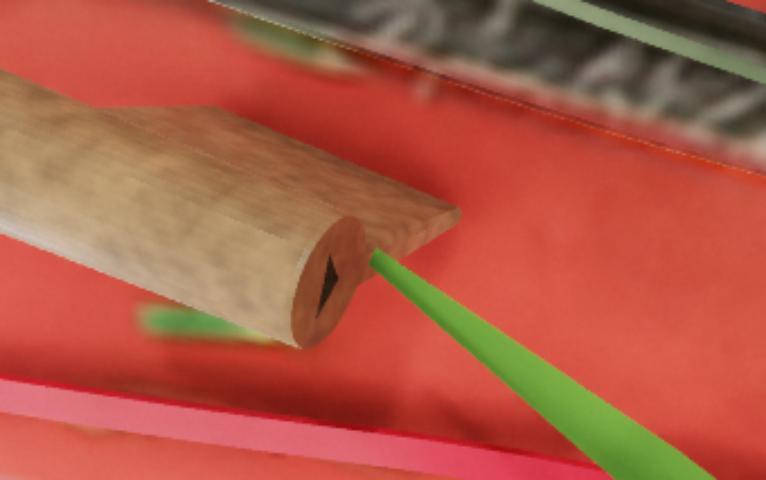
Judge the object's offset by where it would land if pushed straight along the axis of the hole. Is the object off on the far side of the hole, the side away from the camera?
No
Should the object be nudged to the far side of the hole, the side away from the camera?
Yes
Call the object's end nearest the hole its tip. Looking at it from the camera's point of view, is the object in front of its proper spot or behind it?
front
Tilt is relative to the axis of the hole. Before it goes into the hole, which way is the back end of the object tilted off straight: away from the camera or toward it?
The back end is tilted 7° toward the camera.
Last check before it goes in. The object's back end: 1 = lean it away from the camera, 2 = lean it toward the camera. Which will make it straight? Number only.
1
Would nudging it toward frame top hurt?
Yes
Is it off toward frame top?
Yes
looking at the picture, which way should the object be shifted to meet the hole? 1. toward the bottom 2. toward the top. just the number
1
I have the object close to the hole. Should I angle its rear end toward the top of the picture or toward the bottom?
Top
